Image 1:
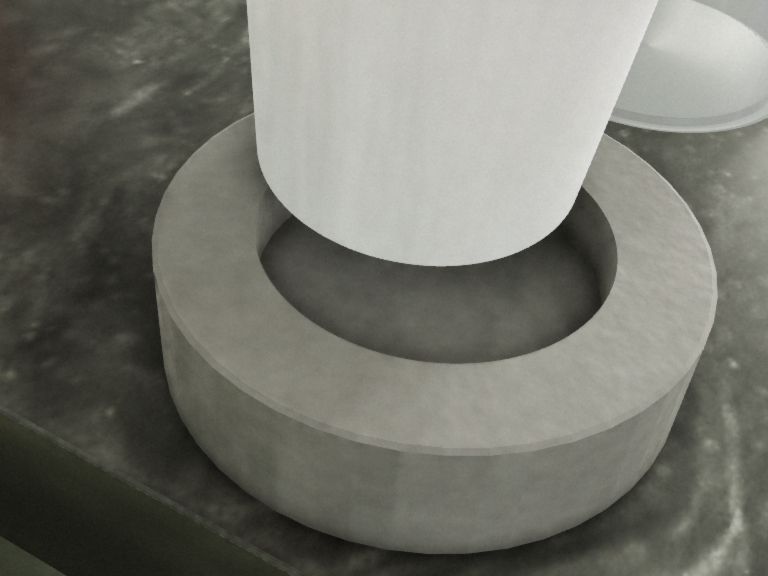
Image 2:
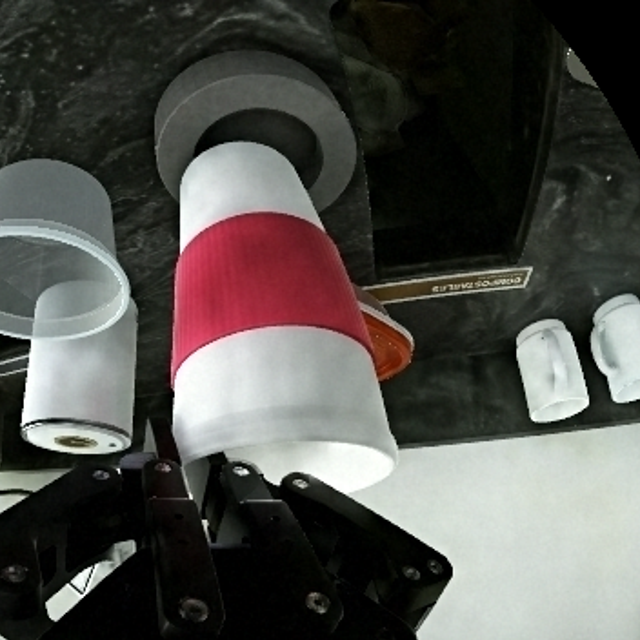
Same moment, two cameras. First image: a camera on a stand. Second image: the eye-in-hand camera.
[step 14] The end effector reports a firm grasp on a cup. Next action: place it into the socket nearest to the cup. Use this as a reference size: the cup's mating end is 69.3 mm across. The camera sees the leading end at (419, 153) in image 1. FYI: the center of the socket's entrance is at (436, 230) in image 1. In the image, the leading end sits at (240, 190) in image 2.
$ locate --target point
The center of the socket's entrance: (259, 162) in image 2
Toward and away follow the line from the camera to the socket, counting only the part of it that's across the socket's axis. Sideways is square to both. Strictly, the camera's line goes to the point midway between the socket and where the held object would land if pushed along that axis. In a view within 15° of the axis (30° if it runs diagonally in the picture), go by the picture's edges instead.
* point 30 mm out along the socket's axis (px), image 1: (454, 100)
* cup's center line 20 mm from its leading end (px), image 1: (432, 73)
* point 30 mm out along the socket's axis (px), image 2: (269, 199)
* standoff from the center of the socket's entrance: 4 mm
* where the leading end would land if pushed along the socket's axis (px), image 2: (239, 185)
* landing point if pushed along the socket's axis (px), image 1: (417, 168)
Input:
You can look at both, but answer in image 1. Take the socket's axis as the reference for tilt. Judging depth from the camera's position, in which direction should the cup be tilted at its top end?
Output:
Away from the camera's position
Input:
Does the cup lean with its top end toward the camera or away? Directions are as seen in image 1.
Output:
toward
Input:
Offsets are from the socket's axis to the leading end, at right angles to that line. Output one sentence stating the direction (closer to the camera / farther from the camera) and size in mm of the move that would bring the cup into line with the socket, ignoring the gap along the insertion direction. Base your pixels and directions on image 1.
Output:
Move it 20 mm closer to the camera.
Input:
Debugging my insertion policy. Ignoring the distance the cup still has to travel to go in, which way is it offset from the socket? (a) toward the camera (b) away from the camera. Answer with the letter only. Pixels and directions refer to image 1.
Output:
b
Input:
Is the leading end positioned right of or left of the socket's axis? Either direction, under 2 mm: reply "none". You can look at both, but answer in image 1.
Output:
left
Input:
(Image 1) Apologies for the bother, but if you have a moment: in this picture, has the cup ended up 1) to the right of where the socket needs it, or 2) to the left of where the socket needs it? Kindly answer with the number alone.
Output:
2
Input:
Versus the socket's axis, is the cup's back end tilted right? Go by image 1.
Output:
yes
